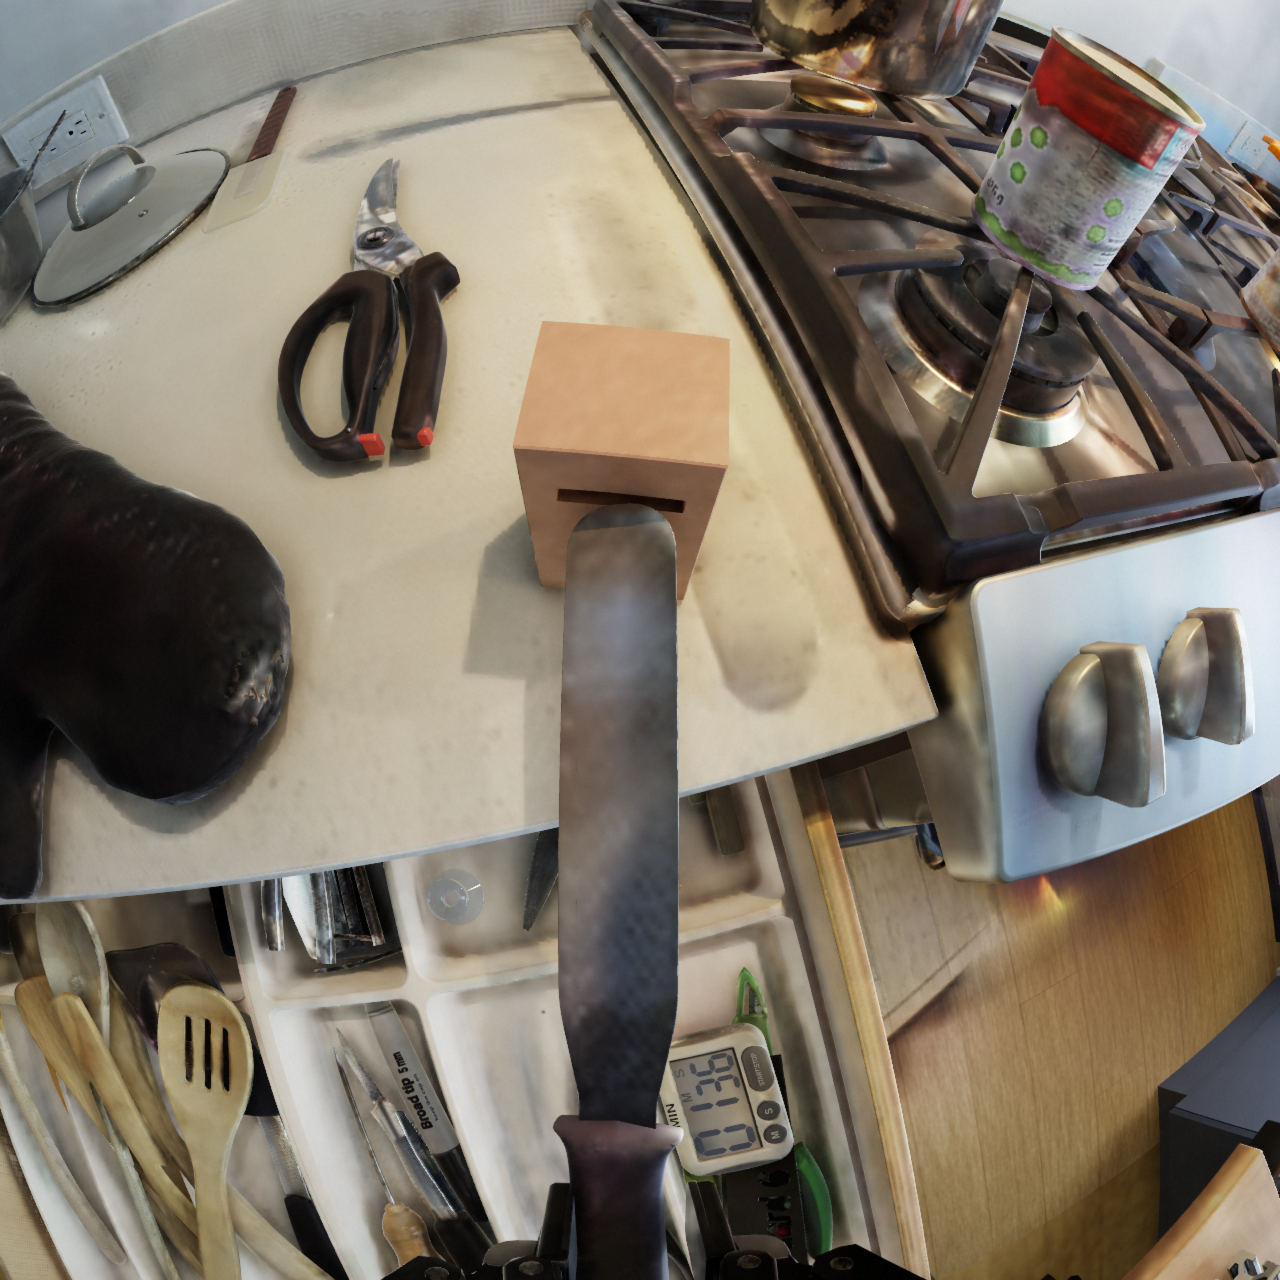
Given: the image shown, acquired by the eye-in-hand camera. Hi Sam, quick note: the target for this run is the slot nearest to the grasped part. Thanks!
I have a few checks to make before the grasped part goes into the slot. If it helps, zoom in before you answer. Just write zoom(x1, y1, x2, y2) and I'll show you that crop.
zoom(380, 380, 900, 900)
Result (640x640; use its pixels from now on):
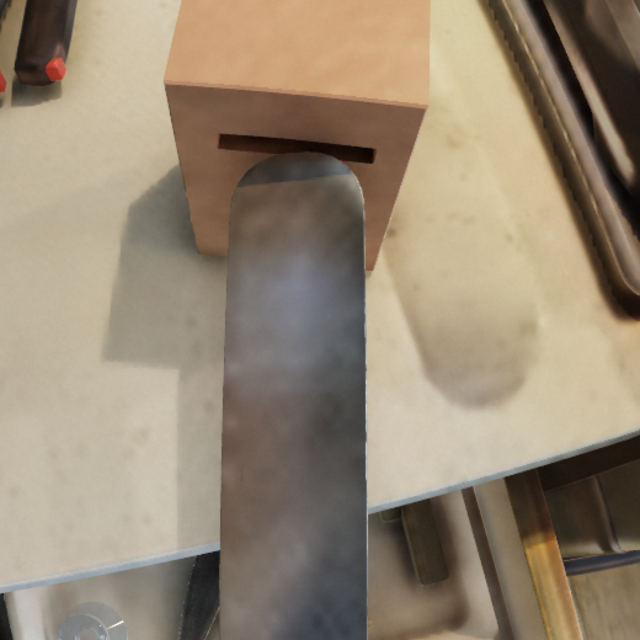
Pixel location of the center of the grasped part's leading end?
[295, 153]
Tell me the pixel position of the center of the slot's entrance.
[295, 147]
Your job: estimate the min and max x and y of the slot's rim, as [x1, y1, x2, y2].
[214, 132, 377, 164]
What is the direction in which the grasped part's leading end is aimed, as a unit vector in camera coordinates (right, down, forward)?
[-0.01, -0.98, 0.18]
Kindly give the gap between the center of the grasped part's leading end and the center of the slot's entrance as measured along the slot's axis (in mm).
1.5 mm
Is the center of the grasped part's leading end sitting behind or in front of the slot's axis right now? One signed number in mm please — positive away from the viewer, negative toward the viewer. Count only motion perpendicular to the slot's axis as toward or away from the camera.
-0.5
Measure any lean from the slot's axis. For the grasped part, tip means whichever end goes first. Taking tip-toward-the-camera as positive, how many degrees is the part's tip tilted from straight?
8 degrees
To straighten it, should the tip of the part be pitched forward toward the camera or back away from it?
The tip should be pitched back away from the camera.
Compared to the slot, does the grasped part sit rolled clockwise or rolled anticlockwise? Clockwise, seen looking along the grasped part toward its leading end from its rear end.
anticlockwise
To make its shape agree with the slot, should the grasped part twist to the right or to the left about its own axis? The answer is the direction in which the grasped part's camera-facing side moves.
right
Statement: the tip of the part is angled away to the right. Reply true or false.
false
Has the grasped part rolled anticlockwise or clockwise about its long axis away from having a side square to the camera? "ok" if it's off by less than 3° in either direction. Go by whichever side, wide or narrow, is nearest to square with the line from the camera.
anticlockwise
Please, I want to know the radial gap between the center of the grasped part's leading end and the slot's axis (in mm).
0.5 mm
